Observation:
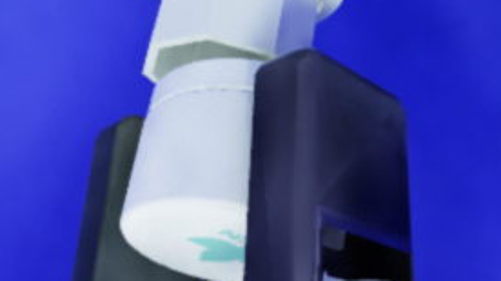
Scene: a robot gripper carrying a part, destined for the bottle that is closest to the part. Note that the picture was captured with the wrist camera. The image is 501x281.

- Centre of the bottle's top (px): (221, 79)
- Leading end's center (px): (253, 115)
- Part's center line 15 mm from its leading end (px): (237, 211)
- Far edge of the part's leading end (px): (242, 159)
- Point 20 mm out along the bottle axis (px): (193, 209)
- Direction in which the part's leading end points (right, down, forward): [0.17, -0.82, 0.54]
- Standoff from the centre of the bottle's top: 4 mm
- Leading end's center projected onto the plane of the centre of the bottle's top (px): (257, 90)
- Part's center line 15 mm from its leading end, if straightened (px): (235, 214)
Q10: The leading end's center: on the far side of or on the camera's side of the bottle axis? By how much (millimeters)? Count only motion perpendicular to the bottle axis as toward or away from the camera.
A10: 1 mm to the far side
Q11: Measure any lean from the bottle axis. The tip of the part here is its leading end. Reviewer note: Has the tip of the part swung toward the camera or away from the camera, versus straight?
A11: The tip has swung 5° away from the camera.
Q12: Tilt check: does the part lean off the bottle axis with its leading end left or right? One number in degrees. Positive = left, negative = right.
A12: 1
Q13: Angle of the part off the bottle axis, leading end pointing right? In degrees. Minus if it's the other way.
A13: -1
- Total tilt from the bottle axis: 5°
